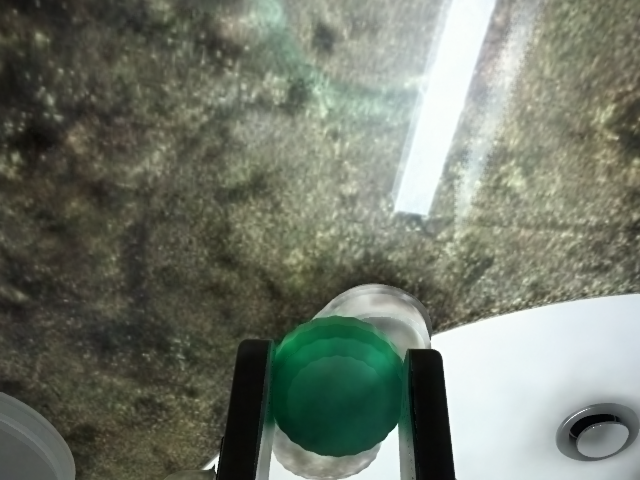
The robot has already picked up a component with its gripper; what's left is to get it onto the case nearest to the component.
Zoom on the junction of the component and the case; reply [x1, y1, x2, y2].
[200, 150, 510, 460]
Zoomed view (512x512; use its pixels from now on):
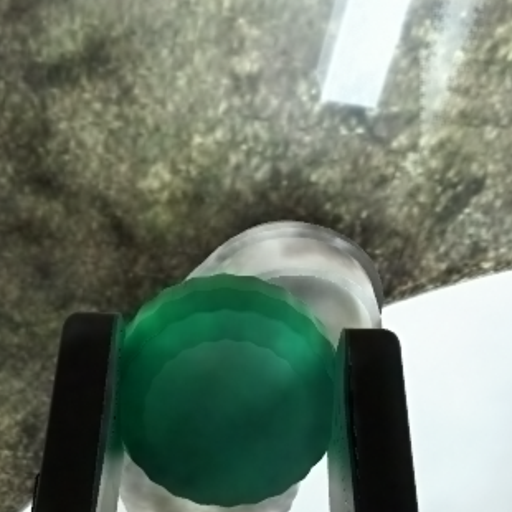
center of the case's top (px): (291, 340)
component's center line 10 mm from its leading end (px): (226, 415)
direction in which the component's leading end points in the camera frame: [0.01, -0.24, 0.97]
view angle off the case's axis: 42°
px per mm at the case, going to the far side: 5.1
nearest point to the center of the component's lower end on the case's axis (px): (297, 376)
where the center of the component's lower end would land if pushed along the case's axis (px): (223, 342)
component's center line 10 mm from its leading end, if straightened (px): (228, 433)

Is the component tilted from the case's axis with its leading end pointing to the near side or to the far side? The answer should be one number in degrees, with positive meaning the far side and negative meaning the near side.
16

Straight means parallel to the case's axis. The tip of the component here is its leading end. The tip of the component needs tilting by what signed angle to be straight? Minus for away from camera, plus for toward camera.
+16°
